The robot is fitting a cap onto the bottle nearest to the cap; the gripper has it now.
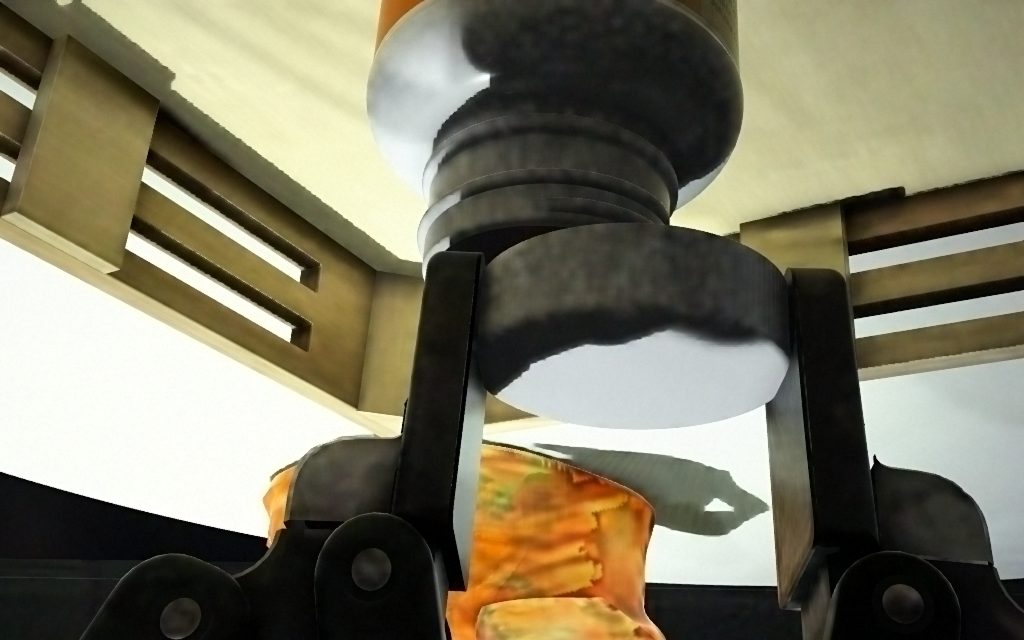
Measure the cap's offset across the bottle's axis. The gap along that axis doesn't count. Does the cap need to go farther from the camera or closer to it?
Farther from the camera, by 8.5 mm.
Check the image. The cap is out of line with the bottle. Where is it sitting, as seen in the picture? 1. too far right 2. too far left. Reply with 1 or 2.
1
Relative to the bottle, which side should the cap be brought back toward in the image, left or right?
Left
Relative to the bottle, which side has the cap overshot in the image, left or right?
Right
